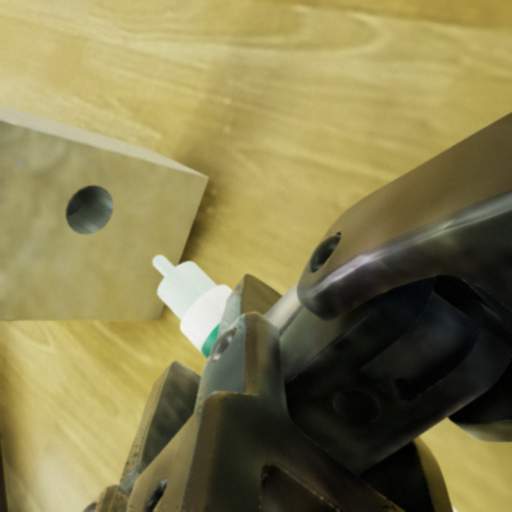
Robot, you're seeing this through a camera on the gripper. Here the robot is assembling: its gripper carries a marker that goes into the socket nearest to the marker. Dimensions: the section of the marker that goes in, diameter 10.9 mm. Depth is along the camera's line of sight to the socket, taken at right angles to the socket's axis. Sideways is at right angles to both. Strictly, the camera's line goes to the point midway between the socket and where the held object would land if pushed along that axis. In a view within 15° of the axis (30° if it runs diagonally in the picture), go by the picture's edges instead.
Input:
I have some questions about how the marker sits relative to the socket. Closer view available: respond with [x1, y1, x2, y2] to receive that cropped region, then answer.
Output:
[60, 140, 270, 350]
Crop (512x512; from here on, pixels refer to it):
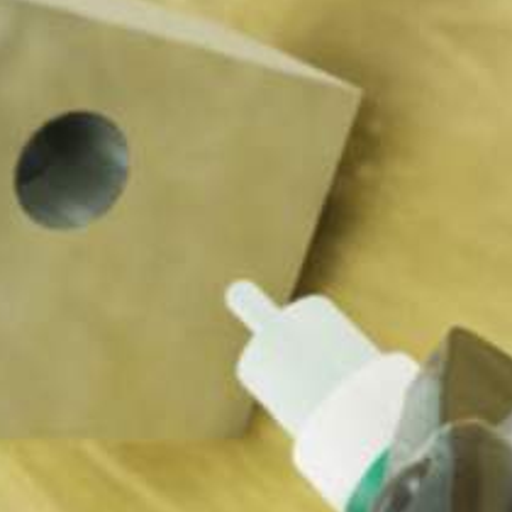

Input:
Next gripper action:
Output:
Tilt the marker's tail end 10° up in the image and 18° closer to the camera, pivoting on its leading end. Shift the marker 2.1 mm closer to the camera. Then guide it straight in.

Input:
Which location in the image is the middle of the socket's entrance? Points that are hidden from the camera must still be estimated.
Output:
[73, 171]

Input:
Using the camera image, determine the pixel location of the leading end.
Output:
[232, 286]

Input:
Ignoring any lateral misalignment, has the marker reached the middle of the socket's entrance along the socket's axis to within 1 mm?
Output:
no

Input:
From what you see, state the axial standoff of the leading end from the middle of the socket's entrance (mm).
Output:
28.1

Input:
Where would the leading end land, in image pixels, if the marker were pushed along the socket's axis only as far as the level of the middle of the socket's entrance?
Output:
[84, 185]
